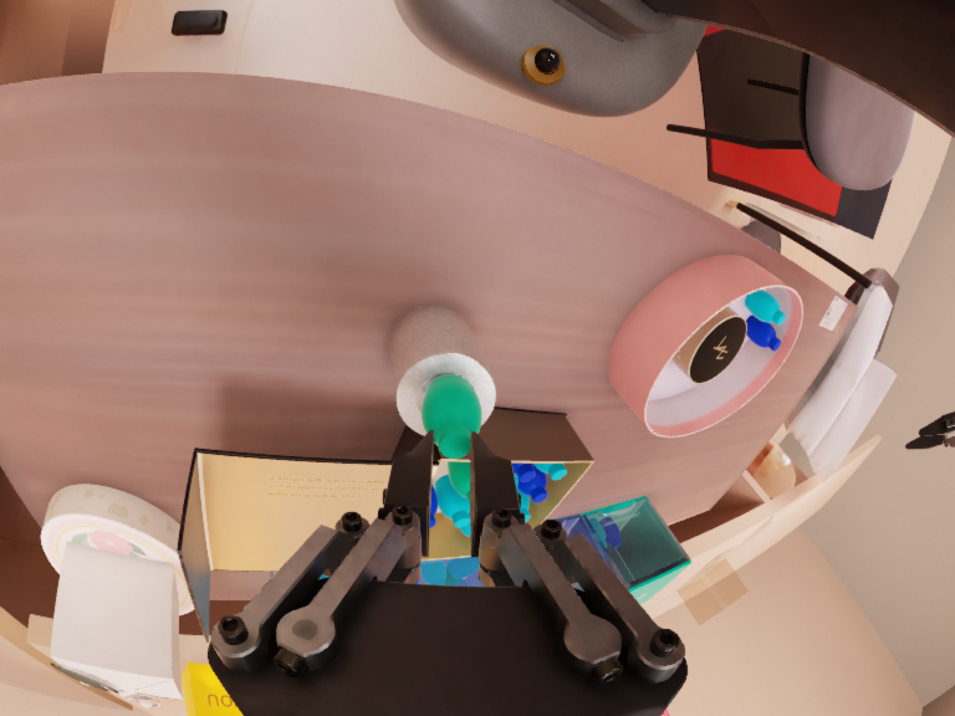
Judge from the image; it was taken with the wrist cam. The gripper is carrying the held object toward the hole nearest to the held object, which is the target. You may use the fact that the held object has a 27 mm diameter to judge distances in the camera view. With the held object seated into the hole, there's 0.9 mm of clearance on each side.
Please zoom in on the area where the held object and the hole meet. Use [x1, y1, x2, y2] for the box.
[370, 330, 510, 470]
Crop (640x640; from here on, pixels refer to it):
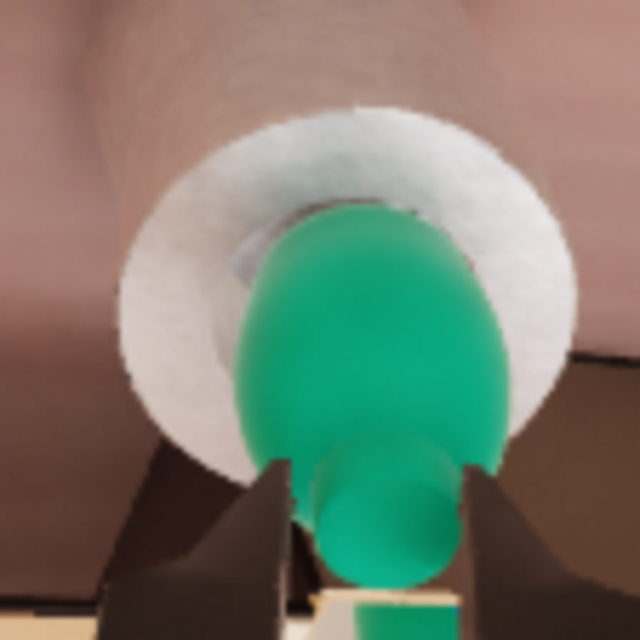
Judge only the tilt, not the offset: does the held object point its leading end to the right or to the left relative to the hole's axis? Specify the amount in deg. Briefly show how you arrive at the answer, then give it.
Leading end at x=362, y=295
30 mm back along its center line: x=381, y=463
If it were straight, that would be at x=386, y=461
The difference has a component of 5.8 px to the left
At about 10.98 px/mm, that's 5.8 / 10.98 = 0.5 mm
Its tail end leans asin(0.5 / 30) = 1° that way, so its leading end points to the right
Answer: right, 1 degree
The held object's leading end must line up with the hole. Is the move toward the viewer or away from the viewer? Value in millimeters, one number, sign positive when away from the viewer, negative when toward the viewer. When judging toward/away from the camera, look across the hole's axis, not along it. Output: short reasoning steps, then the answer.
Leading end at x=362, y=295, hole at x=348, y=319
Gap along the axis ≈ 0.2 mm
Pushed straight in, it lands at x=362, y=294
Its miss has a component of 22.9 px toward the viewer
Scale that way ≈ 8.09 px/mm
Offset = 22.9 / 8.09 = 2.8 mm
Answer: 2.8
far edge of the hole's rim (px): x=363, y=430
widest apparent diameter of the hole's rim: 275 px
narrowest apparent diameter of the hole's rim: 231 px
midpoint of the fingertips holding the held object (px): x=383, y=481
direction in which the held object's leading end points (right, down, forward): [-0.11, -0.44, 0.89]
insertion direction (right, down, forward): [-0.13, -0.43, 0.89]
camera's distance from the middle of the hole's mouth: 20.5 cm
